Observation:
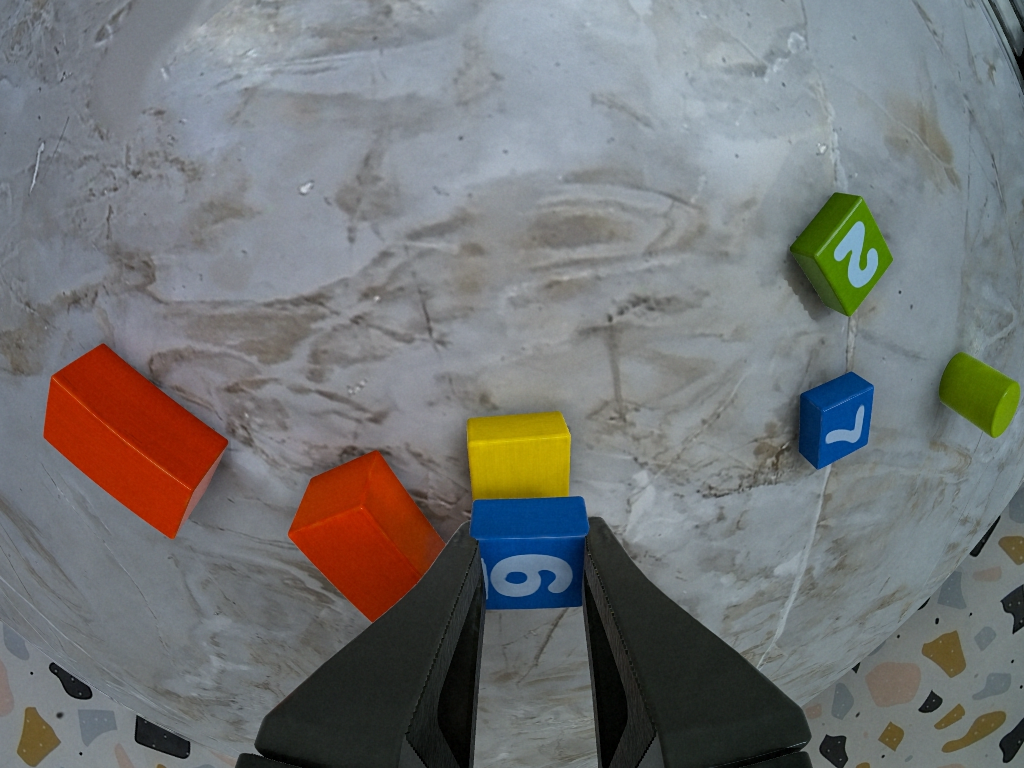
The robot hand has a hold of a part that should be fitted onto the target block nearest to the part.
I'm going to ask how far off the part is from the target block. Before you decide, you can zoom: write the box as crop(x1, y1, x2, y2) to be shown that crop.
crop(390, 360, 650, 620)
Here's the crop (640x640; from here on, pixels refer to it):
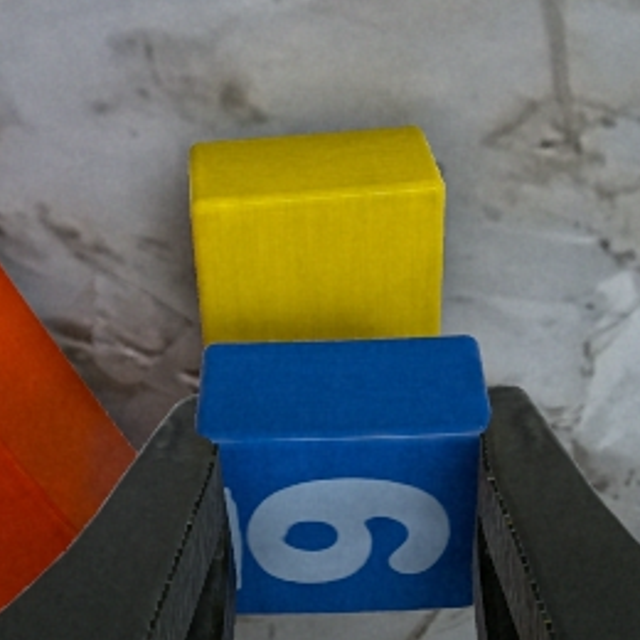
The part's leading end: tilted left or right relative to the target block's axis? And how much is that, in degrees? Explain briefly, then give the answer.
Leading end at (342, 432)
10 mm back along its center line: (345, 499)
If it were straight, that would be at (355, 497)
The difference has a component of 10.5 px left
At about 9.89 px/mm, that's 10.5 / 9.89 = 1.1 mm
Its back end leans asin(1.1 / 10) = 6° that way, so its leading end points right
Final answer: Right, 6°
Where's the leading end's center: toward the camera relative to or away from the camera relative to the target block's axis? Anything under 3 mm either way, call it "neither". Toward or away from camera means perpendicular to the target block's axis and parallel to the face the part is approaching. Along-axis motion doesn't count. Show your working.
Leading end at (342, 432), target block at (323, 299)
Gap along the axis ≈ 16.5 mm
Pushed straight on, it lands at (325, 338)
Its miss has a component of 39.2 px away from the camera
Scale that way ≈ 6.61 px/mm
Offset = 39.2 / 6.61 = 5.9 mm
Final answer: Away
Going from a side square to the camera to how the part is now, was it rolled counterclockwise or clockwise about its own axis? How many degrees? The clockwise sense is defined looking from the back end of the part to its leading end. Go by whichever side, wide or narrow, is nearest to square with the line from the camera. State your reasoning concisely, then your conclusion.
Across its leading end, its midline runs from (213, 434) to (471, 426)
Square to the camera, that would run from (213, 435) to (471, 425)
So it's rolled about 0°
Final answer: 0°
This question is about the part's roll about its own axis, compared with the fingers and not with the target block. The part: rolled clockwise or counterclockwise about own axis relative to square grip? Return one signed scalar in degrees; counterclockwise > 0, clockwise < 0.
-1
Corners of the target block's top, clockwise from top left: (189, 206), (447, 184), (440, 377), (210, 399)
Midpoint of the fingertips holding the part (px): (343, 430)
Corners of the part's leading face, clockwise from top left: (202, 337), (478, 328), (465, 510), (224, 518)
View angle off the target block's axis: 37°
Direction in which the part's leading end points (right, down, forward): [0.01, -0.44, 0.90]
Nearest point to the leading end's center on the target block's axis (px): (341, 391)
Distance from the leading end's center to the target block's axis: 6.0 mm
